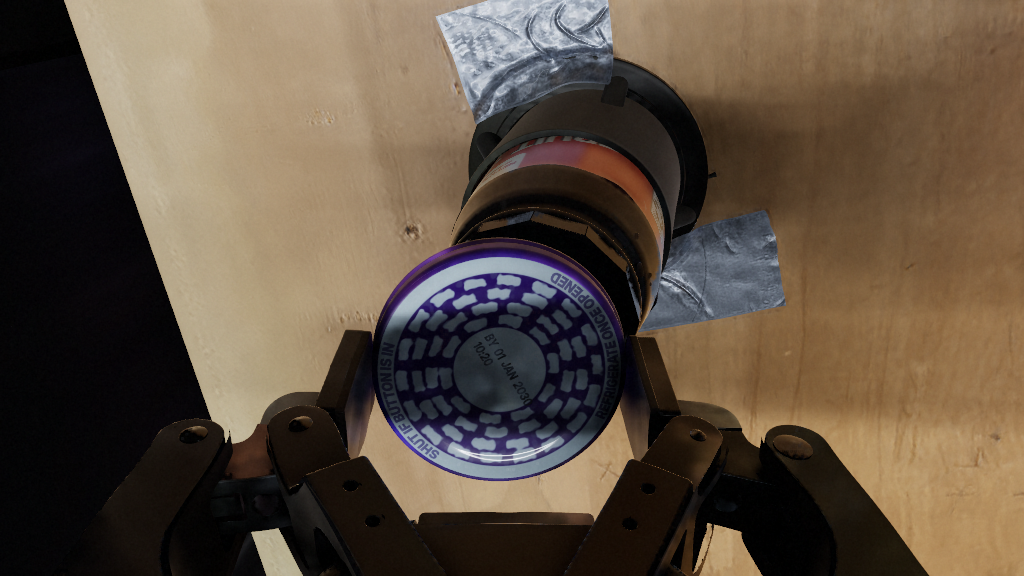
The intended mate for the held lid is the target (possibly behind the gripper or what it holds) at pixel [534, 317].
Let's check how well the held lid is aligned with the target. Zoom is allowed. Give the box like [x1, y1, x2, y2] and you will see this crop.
[240, 106, 710, 576]
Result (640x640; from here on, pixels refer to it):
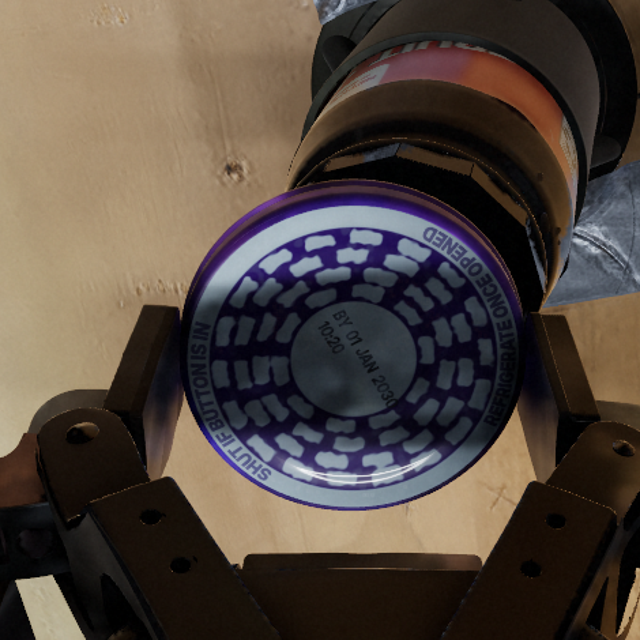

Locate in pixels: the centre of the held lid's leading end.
(353, 343)

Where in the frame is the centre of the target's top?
(400, 287)

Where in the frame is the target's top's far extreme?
(359, 394)

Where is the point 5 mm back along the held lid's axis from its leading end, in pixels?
(353, 354)

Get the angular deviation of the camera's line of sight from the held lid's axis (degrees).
24

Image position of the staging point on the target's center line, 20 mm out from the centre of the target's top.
(383, 335)

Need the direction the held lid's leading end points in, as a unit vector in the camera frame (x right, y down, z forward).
[-0.03, -0.33, 0.94]

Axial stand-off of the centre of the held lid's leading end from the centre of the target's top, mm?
23.9 mm

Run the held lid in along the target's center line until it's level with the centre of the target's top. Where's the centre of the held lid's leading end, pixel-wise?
(376, 286)

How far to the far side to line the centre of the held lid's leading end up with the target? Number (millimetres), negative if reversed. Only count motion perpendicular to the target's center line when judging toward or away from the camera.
-1.8

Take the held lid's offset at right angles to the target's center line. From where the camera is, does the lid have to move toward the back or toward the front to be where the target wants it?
front

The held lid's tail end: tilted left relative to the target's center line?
no

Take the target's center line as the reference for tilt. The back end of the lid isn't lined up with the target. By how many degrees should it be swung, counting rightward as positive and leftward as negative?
-10°

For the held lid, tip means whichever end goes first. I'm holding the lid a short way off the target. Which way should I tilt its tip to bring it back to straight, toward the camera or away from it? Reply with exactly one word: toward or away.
toward
